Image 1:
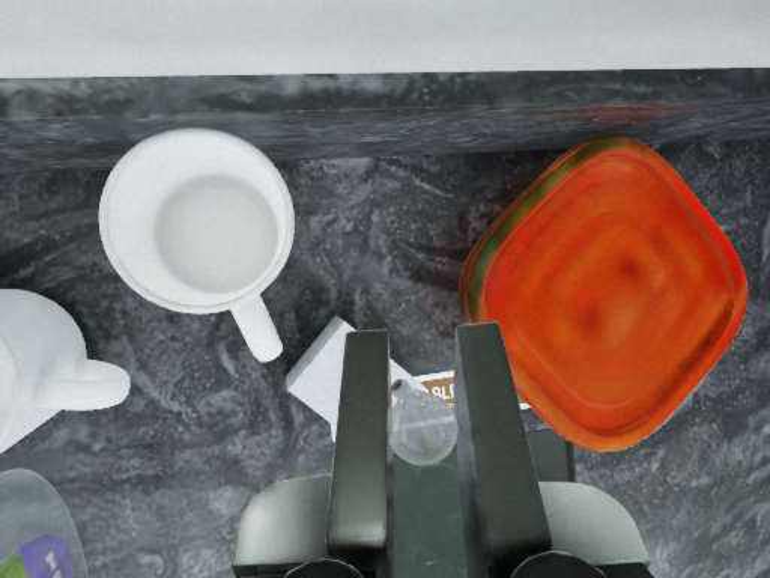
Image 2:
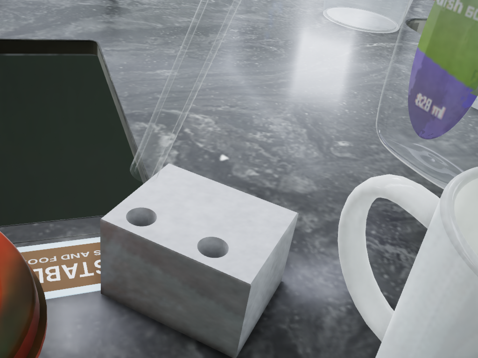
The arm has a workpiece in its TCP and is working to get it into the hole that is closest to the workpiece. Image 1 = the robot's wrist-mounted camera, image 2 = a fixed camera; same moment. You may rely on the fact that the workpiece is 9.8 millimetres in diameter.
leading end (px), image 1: (409, 397)
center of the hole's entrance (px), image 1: (400, 388)
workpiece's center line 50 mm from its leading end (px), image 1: (410, 399)
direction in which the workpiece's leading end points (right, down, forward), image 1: [0.04, 0.18, 0.98]
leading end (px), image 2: (143, 172)
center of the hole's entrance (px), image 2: (141, 216)
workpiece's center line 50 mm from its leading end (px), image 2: (196, 55)
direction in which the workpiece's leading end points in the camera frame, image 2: [-0.42, 0.67, 0.61]
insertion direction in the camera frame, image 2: [-0.14, 0.82, 0.55]
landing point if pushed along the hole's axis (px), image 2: (141, 216)
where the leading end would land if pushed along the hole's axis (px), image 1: (400, 389)
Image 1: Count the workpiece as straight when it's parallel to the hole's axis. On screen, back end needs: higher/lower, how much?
Lower, 12.0°
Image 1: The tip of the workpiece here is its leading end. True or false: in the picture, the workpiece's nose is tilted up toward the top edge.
False
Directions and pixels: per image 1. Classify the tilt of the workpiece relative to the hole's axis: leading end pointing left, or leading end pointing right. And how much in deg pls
right, 14.1 degrees
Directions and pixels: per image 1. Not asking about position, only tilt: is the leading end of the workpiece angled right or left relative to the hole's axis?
right
